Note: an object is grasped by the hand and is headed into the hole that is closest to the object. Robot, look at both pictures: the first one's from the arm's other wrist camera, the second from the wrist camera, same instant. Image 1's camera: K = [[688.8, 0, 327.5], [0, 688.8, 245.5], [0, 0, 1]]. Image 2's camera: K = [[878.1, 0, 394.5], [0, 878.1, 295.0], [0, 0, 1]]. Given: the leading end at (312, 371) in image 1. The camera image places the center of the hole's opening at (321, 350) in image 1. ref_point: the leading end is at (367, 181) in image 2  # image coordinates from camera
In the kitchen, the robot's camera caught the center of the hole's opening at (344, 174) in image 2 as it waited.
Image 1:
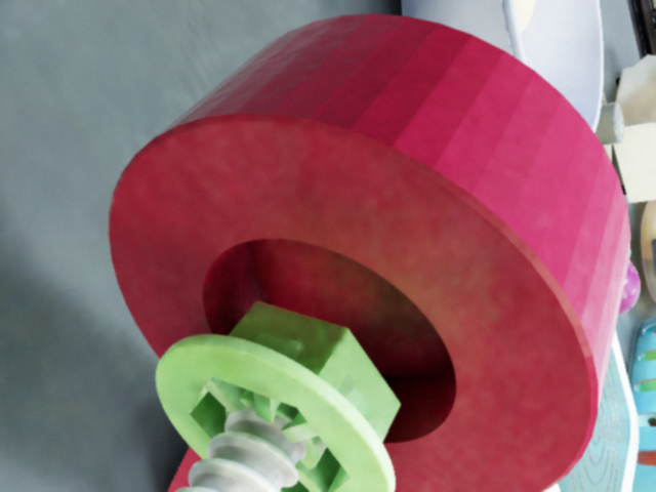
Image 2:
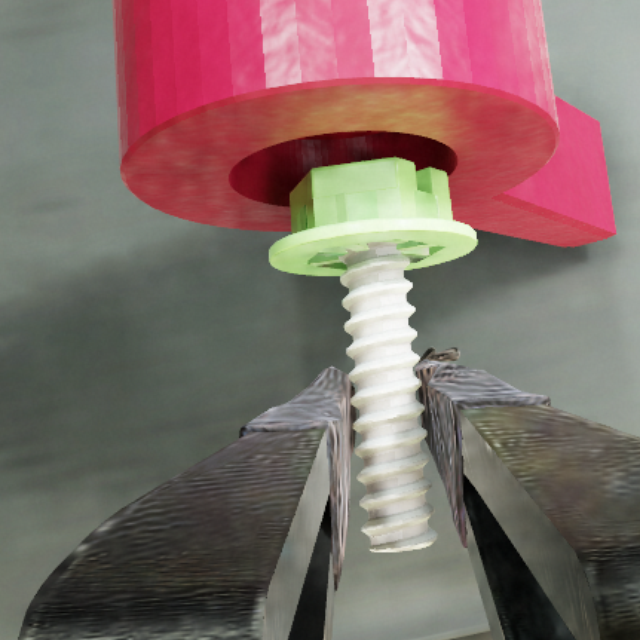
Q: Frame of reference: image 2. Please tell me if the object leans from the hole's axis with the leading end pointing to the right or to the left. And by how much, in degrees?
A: 0 degrees
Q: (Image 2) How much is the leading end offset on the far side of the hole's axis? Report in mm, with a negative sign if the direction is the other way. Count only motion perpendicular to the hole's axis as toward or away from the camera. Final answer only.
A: 3.1
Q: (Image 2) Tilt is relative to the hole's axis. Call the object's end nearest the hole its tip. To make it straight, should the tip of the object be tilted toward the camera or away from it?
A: The tip should be tilted 2° away from the camera.
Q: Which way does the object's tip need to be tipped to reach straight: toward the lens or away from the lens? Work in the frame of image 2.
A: Away from the lens, by 2°.
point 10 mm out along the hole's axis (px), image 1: (287, 406)
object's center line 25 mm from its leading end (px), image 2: (380, 329)
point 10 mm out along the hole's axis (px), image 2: (349, 233)
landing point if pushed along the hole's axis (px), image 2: (366, 178)
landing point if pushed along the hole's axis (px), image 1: (314, 368)
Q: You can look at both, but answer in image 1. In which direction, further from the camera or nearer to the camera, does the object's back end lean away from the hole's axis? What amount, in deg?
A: further, 1 degree
